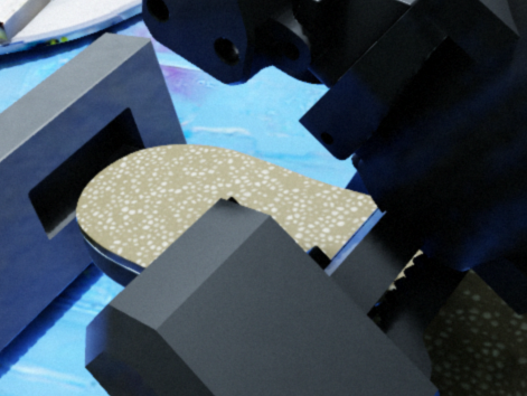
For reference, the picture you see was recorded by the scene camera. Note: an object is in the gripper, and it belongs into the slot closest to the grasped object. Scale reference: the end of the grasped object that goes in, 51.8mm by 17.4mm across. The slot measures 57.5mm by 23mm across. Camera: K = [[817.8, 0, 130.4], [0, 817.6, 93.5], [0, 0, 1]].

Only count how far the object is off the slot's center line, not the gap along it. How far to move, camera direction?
10.2 mm toward the camera.

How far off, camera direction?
10.2 mm too far from the camera.

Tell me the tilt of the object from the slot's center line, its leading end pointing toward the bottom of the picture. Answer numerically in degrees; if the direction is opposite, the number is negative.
-7

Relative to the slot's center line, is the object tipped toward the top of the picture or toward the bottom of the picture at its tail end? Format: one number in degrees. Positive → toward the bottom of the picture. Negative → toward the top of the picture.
+7

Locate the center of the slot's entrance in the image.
[90, 171]

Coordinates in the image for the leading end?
[107, 185]

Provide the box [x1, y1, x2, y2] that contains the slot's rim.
[26, 105, 146, 240]

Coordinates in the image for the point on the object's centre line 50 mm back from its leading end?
[200, 232]

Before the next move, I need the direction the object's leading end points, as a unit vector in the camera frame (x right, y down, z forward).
[-0.68, -0.26, 0.69]

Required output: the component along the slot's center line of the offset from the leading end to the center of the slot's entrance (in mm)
1.1 mm

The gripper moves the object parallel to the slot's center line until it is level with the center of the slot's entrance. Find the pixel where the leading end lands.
[105, 185]

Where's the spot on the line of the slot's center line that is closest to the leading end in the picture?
[92, 171]
